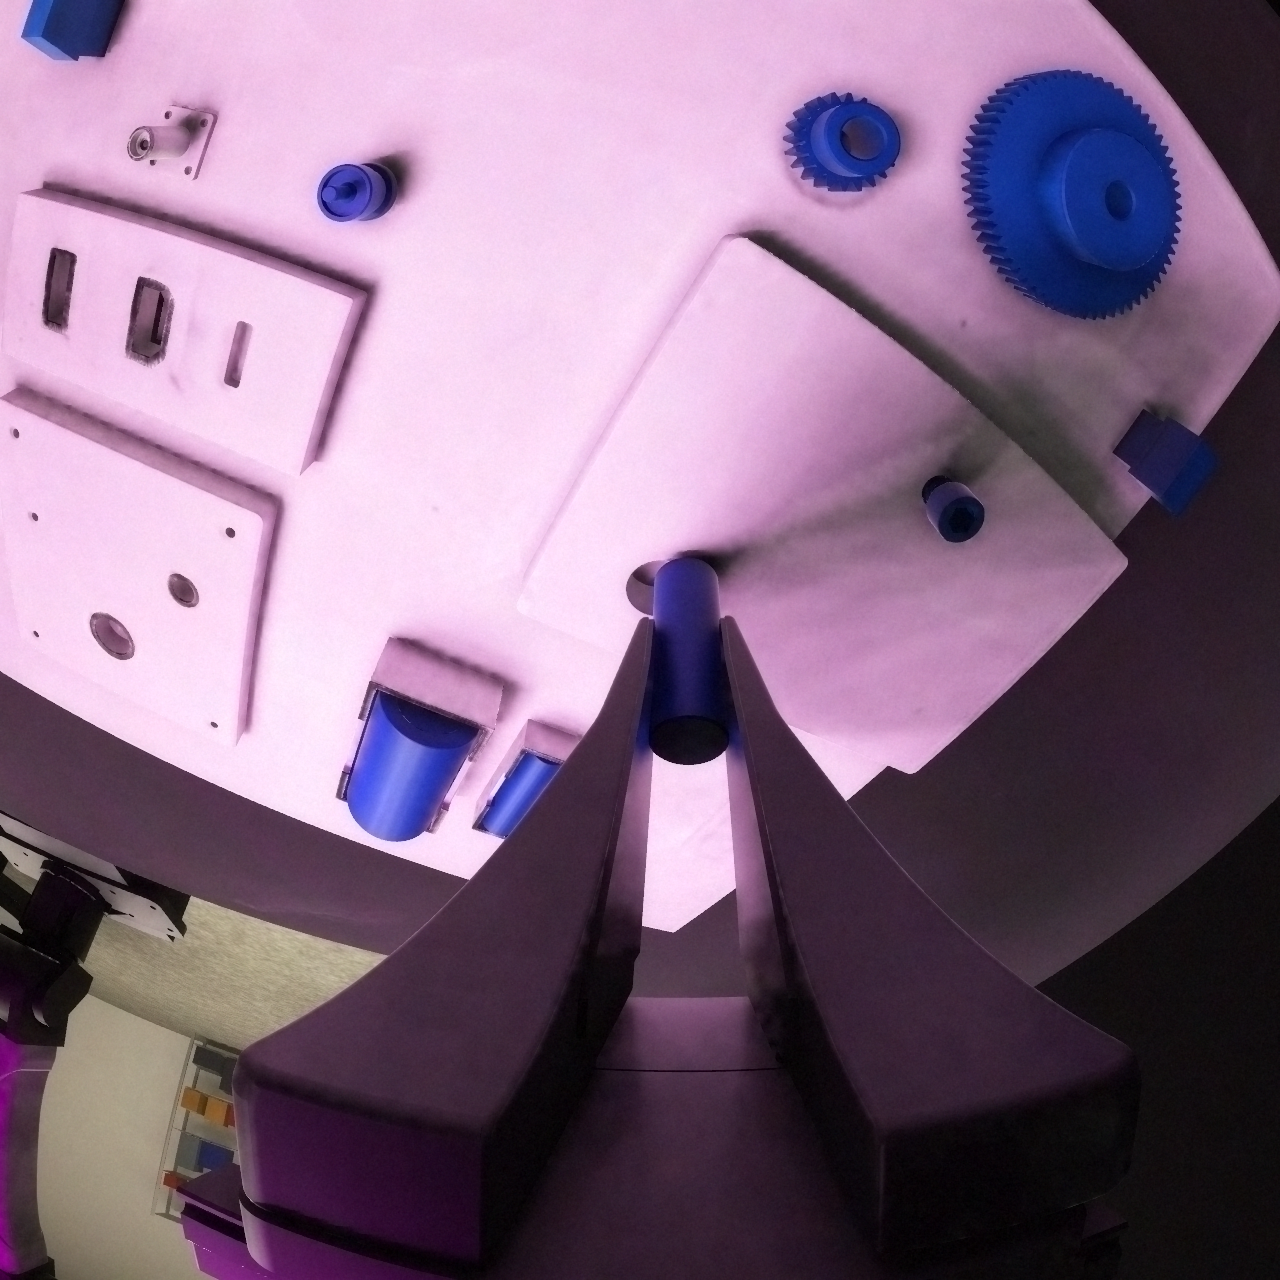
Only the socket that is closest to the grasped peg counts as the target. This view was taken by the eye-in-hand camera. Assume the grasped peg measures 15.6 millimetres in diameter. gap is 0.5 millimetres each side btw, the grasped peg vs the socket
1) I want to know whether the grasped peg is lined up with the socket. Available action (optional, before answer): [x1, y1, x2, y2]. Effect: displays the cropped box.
[530, 450, 850, 770]
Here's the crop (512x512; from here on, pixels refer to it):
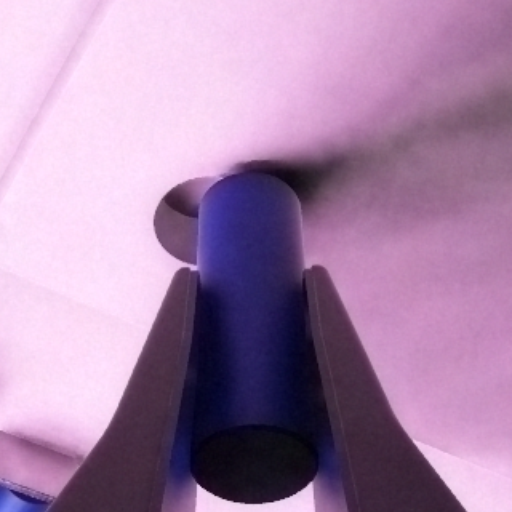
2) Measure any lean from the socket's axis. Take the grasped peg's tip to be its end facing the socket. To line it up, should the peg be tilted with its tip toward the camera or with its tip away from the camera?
Tilt it 4° with its tip away from the camera.
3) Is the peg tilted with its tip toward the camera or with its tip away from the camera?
It's tilted 4° with its tip toward the camera.
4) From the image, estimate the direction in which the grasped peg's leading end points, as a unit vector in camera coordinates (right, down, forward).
[0.04, -0.69, 0.72]
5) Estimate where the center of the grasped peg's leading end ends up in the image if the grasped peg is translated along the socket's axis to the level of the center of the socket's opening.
(248, 201)
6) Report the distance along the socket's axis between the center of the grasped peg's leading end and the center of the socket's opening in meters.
0.003 m
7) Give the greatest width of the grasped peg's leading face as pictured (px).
101 px
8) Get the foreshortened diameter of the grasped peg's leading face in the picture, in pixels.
79 px
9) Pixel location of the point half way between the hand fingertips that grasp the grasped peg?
(246, 279)
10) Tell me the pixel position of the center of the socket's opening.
(208, 222)
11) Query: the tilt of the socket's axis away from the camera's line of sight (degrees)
35 degrees
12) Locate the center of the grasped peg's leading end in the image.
(250, 211)
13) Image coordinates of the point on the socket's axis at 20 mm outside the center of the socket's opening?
(213, 302)
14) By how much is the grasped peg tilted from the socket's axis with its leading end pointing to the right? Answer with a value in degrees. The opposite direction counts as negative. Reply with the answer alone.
+3
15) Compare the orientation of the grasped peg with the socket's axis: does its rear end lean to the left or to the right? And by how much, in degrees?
Left, 3 degrees
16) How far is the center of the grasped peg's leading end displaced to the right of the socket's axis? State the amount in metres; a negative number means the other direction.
+0.007
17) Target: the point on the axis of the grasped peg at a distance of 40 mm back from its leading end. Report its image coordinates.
(253, 411)
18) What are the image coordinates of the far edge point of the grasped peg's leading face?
(253, 249)
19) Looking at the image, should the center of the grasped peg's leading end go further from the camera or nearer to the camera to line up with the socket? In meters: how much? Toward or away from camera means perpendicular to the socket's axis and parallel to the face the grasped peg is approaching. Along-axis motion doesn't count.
Further, 0.003 m
